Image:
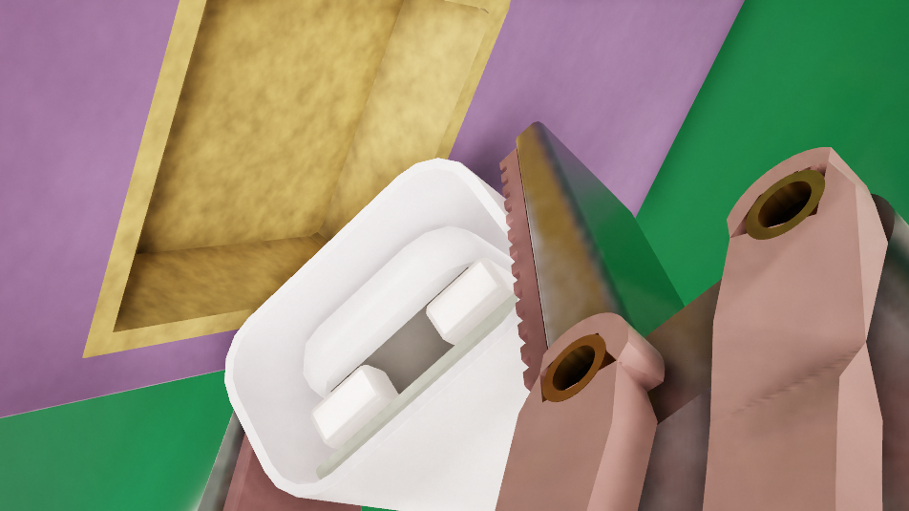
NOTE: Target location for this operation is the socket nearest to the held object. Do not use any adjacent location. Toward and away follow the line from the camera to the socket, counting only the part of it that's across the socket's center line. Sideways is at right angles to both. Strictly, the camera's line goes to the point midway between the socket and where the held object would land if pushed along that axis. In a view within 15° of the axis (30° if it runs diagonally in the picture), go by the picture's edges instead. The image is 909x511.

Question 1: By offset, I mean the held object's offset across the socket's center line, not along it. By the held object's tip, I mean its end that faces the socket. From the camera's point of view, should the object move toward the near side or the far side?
Toward the near side.

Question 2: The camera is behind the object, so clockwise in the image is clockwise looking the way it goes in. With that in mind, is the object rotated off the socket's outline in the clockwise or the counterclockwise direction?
It's rotated off in the clockwise direction.

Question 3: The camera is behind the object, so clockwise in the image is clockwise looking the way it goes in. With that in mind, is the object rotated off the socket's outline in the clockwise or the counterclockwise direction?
It's rotated off in the clockwise direction.

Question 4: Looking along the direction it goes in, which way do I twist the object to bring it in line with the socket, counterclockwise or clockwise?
Twist it 21.8° counterclockwise.

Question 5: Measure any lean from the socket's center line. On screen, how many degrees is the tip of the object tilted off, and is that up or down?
15.5°, up

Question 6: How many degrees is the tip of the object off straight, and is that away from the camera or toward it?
3.4°, away from the camera

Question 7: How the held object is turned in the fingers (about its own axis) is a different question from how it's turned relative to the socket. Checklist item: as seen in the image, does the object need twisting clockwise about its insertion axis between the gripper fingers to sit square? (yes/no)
No

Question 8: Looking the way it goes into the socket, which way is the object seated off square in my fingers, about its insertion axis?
Clockwise

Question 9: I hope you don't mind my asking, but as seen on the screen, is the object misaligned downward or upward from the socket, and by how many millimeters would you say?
Downward, 7.3 mm
